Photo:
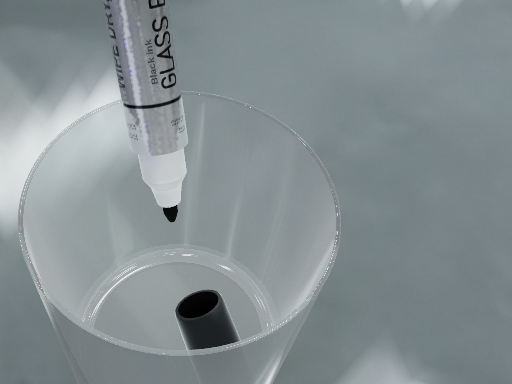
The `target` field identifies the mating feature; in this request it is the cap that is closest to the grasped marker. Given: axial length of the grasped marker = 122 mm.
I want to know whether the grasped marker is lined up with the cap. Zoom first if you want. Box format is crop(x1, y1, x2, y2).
crop(100, 144, 340, 384)
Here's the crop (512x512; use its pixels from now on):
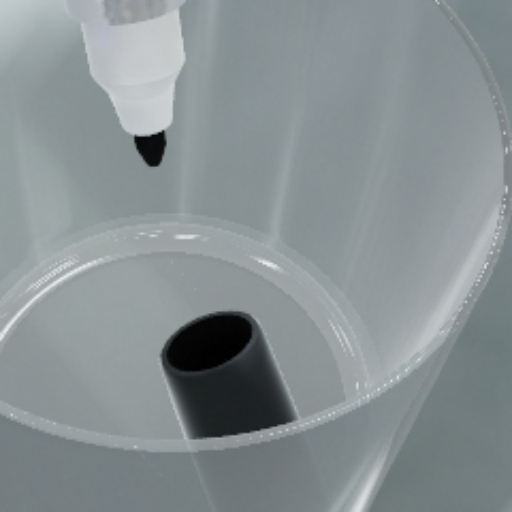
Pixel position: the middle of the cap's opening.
(209, 342)
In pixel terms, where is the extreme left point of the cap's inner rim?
(167, 359)
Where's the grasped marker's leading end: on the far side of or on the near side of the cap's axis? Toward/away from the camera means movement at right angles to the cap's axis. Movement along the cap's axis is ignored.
near side
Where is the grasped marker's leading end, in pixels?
(154, 165)
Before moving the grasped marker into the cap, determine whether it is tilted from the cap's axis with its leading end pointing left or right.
left
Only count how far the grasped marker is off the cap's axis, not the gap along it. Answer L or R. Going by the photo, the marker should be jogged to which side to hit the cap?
L
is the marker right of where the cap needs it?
yes
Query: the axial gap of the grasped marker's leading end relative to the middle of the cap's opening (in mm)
32 mm
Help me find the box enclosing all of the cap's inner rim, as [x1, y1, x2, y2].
[166, 314, 252, 371]
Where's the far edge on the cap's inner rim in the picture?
(201, 319)
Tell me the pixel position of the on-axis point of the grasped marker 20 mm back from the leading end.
(132, 31)
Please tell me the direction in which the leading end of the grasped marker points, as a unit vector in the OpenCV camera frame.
[0.08, 0.89, 0.44]
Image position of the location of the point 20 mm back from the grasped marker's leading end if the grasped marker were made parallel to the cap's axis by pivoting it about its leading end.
(104, 35)
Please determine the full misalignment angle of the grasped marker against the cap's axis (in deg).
10.8°
